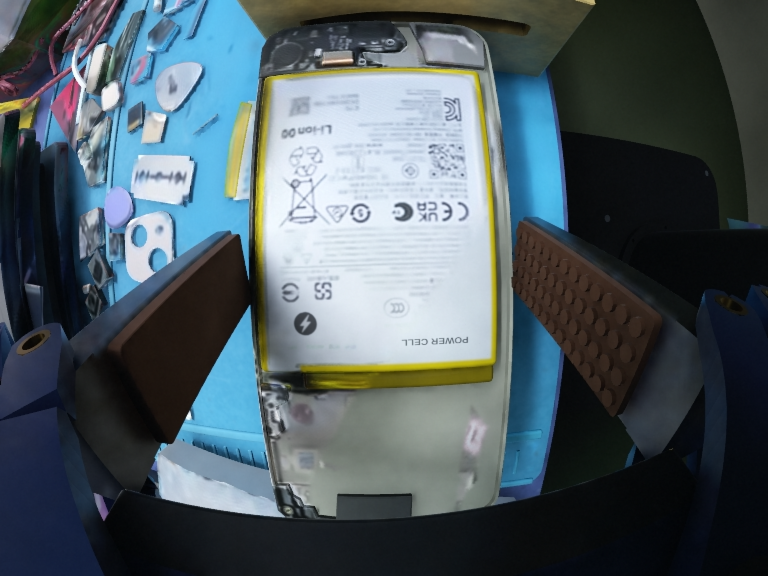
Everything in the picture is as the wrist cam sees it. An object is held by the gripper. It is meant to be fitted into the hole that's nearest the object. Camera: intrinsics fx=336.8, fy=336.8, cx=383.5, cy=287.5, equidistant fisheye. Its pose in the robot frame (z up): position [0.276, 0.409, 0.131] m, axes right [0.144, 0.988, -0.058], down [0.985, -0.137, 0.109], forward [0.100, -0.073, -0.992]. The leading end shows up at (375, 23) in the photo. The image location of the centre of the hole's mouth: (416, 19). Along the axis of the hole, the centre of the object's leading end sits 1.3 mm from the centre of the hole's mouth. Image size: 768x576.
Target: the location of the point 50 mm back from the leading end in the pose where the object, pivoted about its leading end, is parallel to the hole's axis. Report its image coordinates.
(371, 156)

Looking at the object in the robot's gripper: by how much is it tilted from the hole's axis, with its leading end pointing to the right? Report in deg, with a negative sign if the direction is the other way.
-2

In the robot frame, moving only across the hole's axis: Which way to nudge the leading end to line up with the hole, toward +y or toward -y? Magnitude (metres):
+y, 0.0135 m

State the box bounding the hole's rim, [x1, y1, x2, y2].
[302, 11, 530, 35]

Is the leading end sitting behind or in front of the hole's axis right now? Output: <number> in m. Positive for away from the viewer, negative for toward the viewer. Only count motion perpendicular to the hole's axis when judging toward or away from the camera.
0.0015

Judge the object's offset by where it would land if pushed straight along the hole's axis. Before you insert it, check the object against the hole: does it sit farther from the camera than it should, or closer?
Farther

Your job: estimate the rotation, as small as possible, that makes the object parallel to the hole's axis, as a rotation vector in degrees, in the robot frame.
[1, 4, -2]

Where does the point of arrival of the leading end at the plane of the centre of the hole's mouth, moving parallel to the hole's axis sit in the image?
(375, 21)

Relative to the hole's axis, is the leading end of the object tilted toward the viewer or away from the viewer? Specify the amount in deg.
Away, 4 degrees

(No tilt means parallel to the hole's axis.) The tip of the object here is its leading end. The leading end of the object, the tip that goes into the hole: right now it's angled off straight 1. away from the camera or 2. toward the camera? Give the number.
1

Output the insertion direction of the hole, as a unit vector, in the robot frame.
[-0.99, 0.16, 0.00]

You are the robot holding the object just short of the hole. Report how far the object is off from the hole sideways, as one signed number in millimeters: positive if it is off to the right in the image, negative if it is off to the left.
-13.7 mm

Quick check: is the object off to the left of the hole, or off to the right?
It's off to the left.

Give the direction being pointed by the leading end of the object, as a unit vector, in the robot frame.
[-0.99, 0.12, -0.07]

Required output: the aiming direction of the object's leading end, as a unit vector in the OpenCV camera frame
[-0.02, -1.00, -0.04]

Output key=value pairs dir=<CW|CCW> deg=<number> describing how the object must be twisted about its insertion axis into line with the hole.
dir=CCW deg=5

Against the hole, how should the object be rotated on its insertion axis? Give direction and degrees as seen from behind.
Anticlockwise 5°

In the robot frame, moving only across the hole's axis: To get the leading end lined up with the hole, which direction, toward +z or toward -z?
+z
